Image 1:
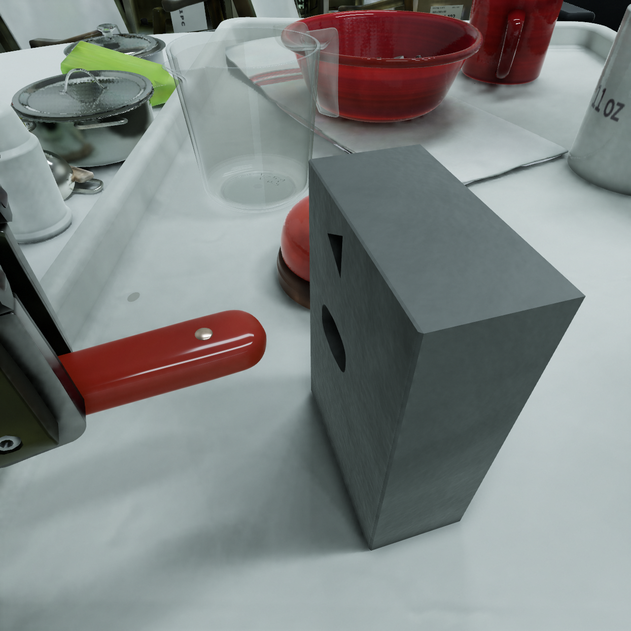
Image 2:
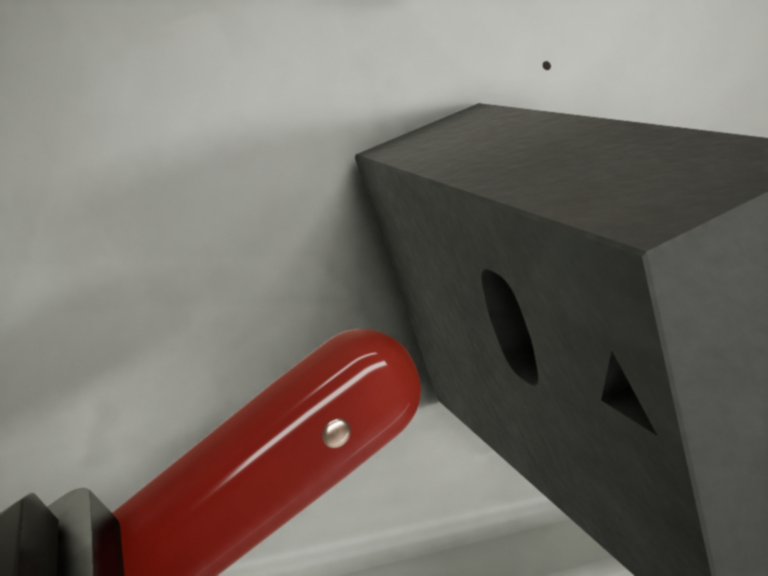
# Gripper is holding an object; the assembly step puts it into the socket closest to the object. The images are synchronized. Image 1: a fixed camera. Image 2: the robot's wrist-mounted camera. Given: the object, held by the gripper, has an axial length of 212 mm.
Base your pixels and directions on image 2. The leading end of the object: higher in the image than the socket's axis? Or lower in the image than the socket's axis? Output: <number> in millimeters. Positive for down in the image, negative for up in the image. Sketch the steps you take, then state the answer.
Leading end at x=407, y=353, socket at x=509, y=327
Gap along the axis ≈ 18.9 mm
Pushed straight in, it lands at x=509, y=303
Its miss has a component of 21.5 px up in the image
Scale that way ≈ 6.09 px/mm
Offset = 21.5 / 6.09 = 3.5 mm
Answer: -3.5
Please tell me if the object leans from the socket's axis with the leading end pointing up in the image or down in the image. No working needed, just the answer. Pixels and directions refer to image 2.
up
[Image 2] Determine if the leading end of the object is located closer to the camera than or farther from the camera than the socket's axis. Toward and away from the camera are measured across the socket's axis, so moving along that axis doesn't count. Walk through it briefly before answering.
Image 2: leading end at x=407, y=353, socket at x=509, y=327
Image 1: leading end at x=263, y=331, socket at x=333, y=337
Let g be the gap along the axis, d the offset away from image 2's camera, and s the offset downward in image 2
s ≈ -3.5 mm
In image 2 it looks 16.0 mm out along the axis: 0.94 g + 0.35 d = 16.0
In image 1 it looks -5.9 mm across the axis (down is positive): 0.93 d + 0.36 s = -5.9
Solving: g = 18.9 mm, d = -5.0 mm
Answer: closer
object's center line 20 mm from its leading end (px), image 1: x=193, y=351
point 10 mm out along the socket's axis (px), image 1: x=299, y=345
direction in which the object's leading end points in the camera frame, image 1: [0.89, -0.24, 0.39]
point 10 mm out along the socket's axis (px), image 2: x=458, y=353
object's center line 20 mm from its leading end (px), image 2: x=306, y=433
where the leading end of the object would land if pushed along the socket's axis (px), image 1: x=327, y=318
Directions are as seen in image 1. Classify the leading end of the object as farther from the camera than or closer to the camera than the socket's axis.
farther
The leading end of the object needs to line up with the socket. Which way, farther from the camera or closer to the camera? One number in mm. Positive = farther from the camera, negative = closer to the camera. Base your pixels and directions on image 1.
-1.7
